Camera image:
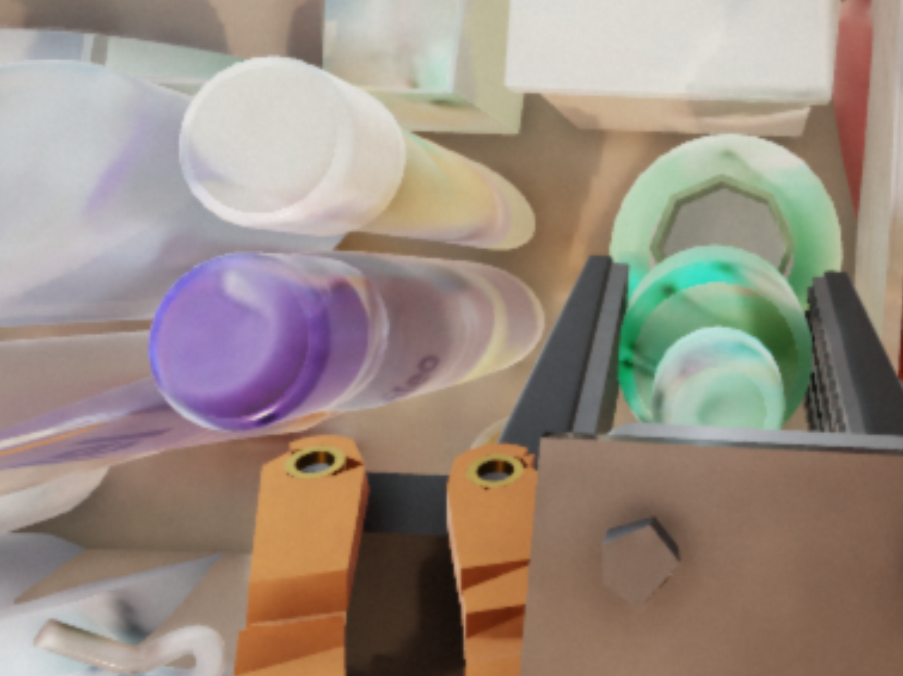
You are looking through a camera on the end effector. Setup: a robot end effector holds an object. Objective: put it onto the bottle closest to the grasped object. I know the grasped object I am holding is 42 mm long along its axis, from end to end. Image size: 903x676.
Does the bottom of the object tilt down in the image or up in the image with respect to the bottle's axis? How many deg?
up, 13 degrees
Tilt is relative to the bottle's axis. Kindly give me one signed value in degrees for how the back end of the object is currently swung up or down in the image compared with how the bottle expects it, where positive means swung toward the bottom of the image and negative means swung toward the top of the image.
+13°
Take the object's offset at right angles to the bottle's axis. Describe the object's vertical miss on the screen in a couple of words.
Too far down
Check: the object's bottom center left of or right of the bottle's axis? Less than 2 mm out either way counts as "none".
none
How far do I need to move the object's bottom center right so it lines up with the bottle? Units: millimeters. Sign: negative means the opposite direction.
+1
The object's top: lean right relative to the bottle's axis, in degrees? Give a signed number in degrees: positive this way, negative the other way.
+3
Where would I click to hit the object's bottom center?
(713, 334)
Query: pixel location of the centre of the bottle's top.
(722, 245)
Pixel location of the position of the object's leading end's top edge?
(714, 244)
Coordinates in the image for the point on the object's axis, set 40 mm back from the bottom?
(718, 408)
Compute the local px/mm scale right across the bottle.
5.2
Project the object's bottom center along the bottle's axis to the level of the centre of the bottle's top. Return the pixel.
(715, 332)
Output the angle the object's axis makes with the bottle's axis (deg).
13 degrees
